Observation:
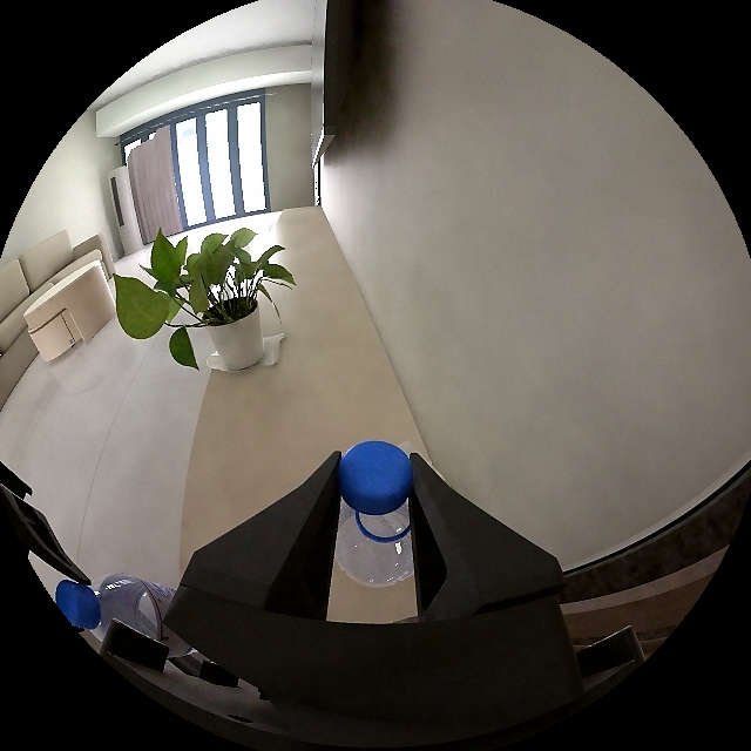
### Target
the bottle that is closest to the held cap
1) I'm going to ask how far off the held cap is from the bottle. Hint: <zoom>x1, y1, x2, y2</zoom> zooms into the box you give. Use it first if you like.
<zoom>310, 430, 440, 560</zoom>
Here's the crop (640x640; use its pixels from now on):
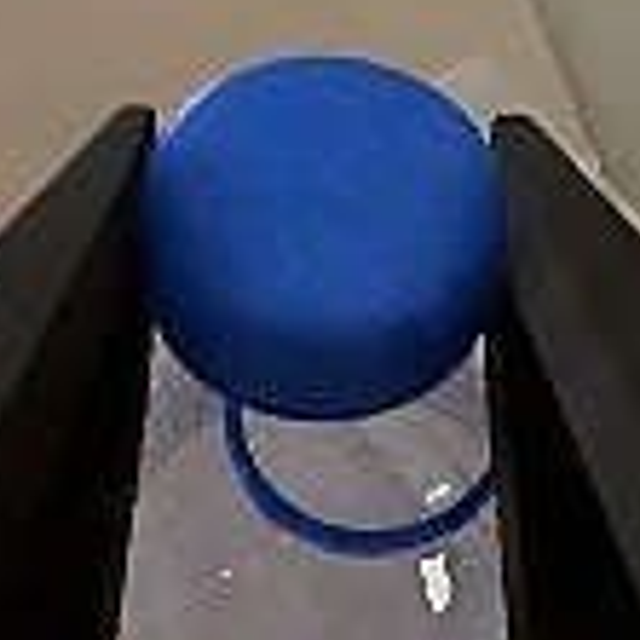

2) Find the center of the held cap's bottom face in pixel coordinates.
[320, 271]

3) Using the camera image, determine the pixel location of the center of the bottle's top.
[379, 375]

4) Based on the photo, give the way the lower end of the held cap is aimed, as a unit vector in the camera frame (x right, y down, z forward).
[-0.03, 0.83, 0.56]

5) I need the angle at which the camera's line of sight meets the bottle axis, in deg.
19.8 degrees

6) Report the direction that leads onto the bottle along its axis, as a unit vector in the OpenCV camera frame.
[-0.03, 0.73, 0.68]

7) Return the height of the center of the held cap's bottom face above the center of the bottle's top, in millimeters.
15 mm

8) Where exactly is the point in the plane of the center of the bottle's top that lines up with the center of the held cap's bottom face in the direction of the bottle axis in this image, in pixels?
[315, 334]

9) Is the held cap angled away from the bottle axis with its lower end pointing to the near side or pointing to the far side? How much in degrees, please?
Near side, 8.8 degrees

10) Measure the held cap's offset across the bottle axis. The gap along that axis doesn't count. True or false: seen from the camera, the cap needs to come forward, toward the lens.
True

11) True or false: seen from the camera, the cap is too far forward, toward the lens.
False
